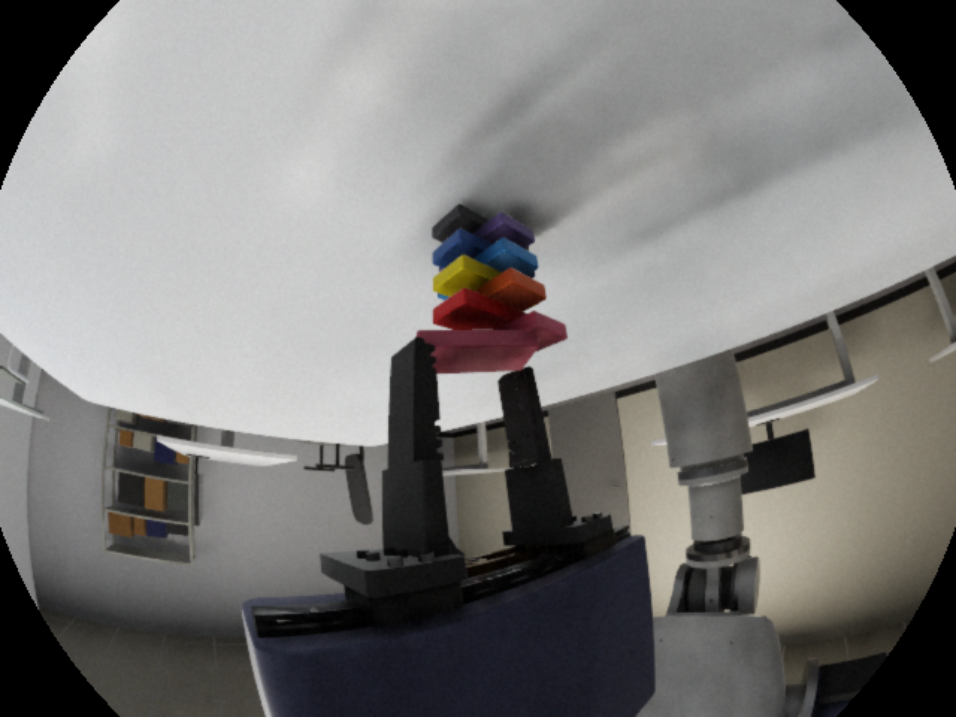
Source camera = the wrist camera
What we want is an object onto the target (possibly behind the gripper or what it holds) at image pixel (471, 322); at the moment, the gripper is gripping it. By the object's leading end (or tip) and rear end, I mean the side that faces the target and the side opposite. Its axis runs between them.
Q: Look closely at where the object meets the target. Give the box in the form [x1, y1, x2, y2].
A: [370, 200, 570, 400]
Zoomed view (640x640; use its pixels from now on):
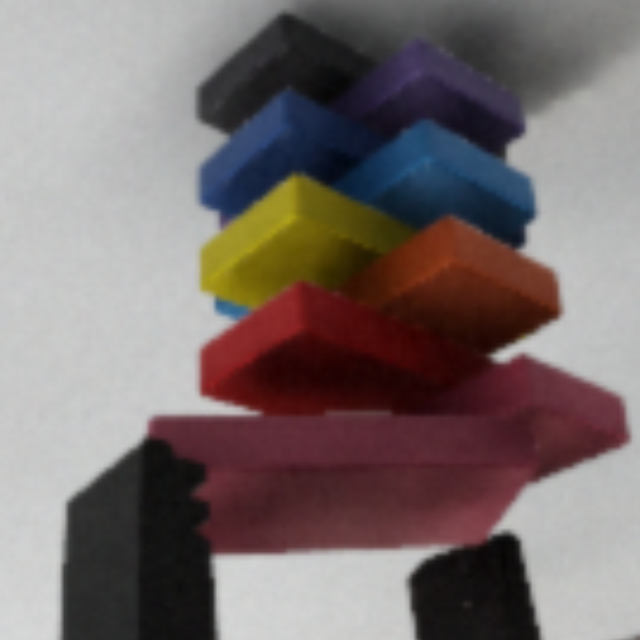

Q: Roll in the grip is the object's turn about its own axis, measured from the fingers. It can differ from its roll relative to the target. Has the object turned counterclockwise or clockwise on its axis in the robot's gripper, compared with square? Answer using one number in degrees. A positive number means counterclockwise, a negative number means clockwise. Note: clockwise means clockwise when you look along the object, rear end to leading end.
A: 25

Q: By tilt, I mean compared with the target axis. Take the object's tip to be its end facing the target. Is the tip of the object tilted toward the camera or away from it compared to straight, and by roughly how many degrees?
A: Away from the camera, 8°

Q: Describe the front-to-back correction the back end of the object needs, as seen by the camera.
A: Leaning away from the camera

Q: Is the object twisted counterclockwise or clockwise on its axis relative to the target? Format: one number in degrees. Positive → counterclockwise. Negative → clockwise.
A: 26

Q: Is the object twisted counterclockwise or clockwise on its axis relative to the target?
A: counterclockwise

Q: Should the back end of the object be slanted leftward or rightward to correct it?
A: It should be slanted leftward.

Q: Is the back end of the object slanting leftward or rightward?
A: It slants rightward.

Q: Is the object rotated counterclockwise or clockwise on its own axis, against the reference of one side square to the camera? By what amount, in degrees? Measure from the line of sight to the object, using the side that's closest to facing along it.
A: clockwise, 20 deg

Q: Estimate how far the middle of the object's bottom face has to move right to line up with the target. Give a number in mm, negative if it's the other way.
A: -0.1
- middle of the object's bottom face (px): [327, 461]
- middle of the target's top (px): [323, 391]
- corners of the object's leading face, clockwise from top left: [147, 412], [531, 412], [471, 500], [129, 509]
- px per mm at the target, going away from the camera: 3.8
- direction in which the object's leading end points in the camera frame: [-0.18, -0.86, 0.47]
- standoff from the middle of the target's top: 9.0 mm
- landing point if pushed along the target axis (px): [323, 389]
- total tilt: 11 deg
